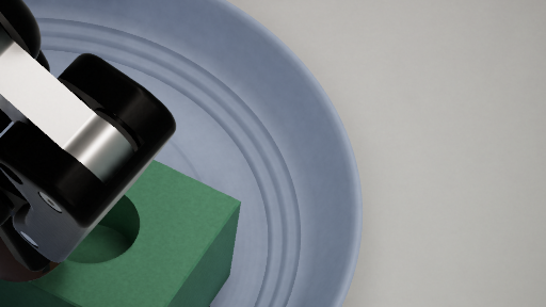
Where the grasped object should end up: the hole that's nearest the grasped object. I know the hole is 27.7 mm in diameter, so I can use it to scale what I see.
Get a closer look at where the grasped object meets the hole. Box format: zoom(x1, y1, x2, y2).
zoom(0, 107, 200, 307)
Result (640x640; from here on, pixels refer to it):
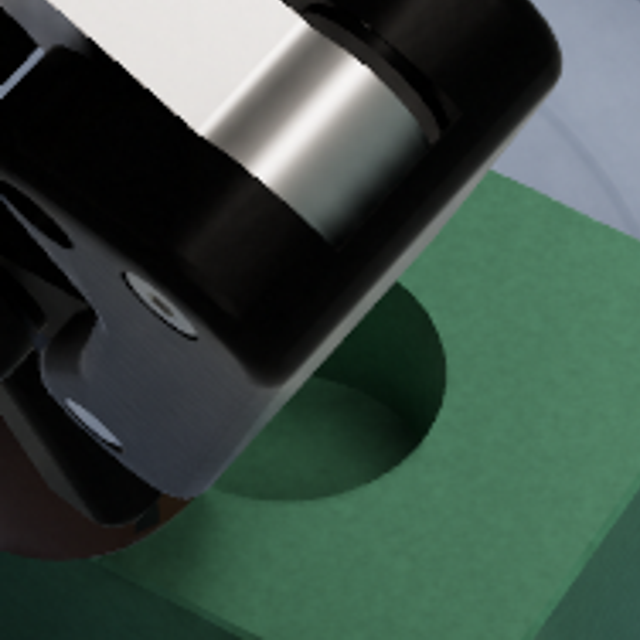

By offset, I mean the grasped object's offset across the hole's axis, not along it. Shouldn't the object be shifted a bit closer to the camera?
No

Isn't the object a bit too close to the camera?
Yes

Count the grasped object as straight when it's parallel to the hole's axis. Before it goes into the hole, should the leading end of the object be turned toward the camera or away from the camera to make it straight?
toward

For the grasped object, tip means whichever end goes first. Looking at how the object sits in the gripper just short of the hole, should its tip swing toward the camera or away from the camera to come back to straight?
Its tip should swing 8° toward the camera.

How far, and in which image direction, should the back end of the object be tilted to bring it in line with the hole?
13° to the right

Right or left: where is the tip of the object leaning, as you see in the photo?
right
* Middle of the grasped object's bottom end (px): (85, 431)
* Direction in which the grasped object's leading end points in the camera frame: [0.10, 0.51, 0.85]
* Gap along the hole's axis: 5 mm
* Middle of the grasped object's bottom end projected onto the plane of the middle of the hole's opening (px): (86, 468)
